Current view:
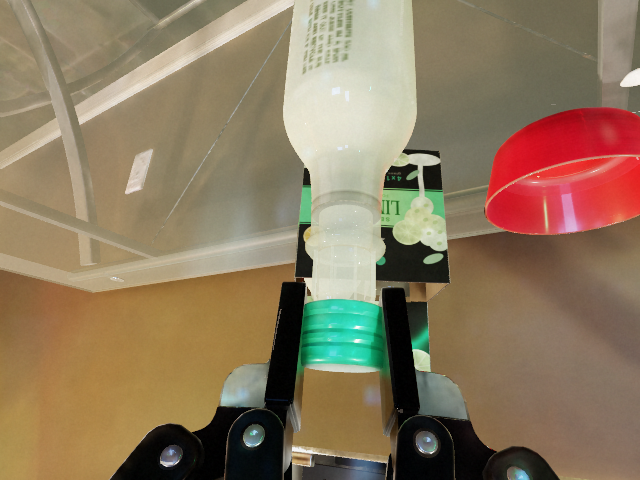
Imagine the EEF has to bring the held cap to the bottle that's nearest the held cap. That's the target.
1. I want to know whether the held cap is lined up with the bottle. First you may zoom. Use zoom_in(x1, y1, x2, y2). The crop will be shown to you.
zoom_in(280, 250, 410, 380)
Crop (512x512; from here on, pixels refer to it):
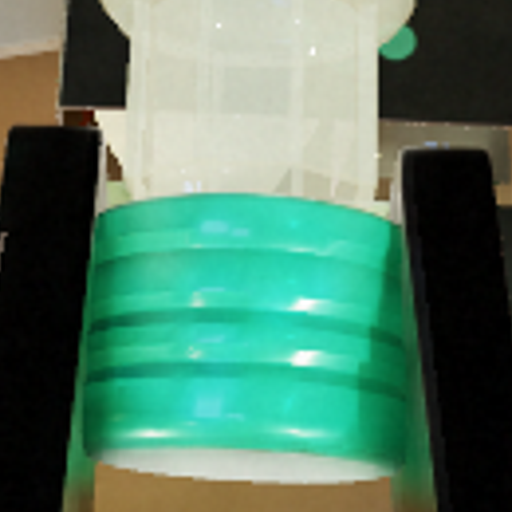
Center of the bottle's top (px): (249, 192)
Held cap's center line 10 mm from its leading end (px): (243, 361)
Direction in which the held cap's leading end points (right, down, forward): [0.06, -0.92, 0.39]
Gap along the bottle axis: 0.2 cm
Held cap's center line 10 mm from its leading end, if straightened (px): (243, 362)
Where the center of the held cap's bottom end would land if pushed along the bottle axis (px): (249, 201)

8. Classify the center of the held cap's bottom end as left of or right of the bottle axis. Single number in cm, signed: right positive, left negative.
0.0

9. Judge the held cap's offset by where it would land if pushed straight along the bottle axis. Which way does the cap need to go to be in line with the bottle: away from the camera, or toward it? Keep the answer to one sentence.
It needs to go toward the camera.

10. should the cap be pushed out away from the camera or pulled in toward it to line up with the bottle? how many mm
pulled in toward the camera, 3 mm
